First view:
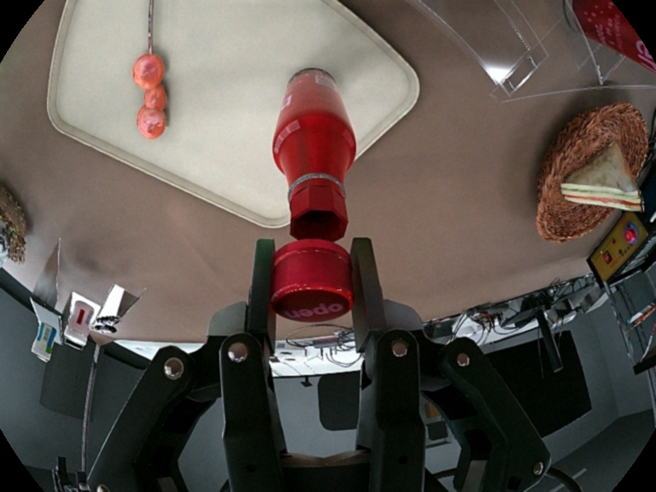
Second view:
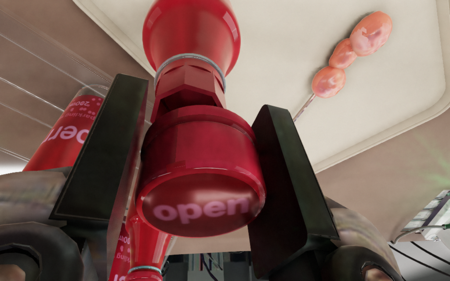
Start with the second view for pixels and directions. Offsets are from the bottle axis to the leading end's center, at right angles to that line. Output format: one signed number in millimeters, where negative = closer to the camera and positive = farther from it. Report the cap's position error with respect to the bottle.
-1.5

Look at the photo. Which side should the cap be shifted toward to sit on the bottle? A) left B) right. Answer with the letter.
A

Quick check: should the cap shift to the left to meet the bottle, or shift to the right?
It should shift to the left.

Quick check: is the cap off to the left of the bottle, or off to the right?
It's off to the right.
